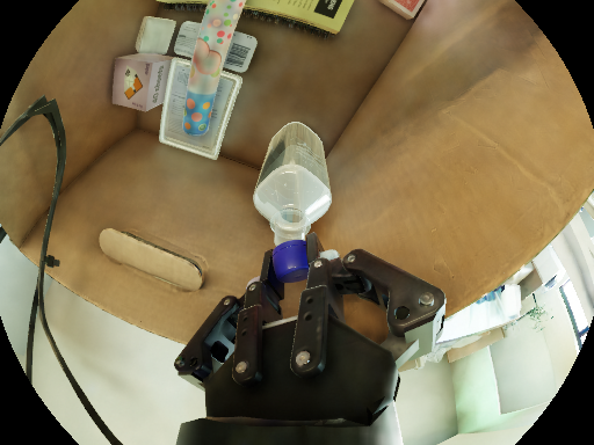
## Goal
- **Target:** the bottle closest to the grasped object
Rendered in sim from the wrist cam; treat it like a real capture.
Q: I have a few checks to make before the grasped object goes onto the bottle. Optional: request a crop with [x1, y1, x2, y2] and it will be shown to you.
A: [240, 200, 360, 320]
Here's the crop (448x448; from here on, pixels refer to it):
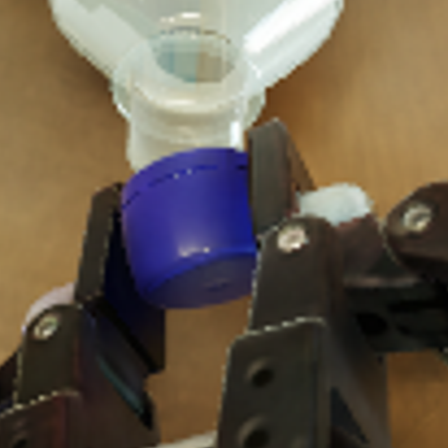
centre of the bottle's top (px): (184, 157)
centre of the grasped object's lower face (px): (191, 182)
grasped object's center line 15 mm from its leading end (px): (208, 252)
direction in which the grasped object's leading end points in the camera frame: [-0.23, -0.81, 0.53]
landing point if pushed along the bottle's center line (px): (192, 158)

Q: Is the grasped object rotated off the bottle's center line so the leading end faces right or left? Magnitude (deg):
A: 15° left

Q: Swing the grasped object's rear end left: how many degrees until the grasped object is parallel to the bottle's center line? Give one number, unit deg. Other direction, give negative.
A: 15

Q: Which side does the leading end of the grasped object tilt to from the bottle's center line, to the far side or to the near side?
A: near side

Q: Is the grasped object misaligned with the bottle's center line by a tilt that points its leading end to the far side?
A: no

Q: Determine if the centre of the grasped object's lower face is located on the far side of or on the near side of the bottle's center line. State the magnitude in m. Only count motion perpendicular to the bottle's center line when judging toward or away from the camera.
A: 0.0000 m
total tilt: 19°
